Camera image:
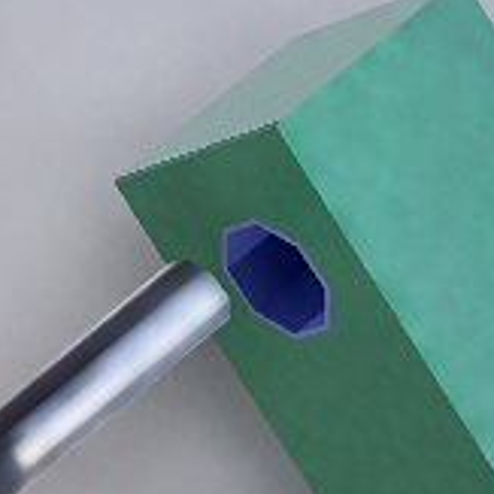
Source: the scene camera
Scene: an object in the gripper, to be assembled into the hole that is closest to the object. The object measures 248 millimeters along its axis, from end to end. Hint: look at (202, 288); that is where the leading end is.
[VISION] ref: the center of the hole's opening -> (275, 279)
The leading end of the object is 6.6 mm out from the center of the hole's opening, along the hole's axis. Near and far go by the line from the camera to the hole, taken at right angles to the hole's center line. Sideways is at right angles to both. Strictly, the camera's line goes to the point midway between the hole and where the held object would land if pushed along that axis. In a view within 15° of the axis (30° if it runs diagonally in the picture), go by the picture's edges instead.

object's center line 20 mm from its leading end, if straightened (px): (64, 400)
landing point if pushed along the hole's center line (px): (247, 252)
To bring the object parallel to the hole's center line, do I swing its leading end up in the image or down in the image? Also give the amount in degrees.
down, 0.5 deg
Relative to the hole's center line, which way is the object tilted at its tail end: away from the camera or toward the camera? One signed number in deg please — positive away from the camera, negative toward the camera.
2.0
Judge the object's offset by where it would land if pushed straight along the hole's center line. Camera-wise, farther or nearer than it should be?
Farther
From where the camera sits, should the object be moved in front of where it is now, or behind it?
in front
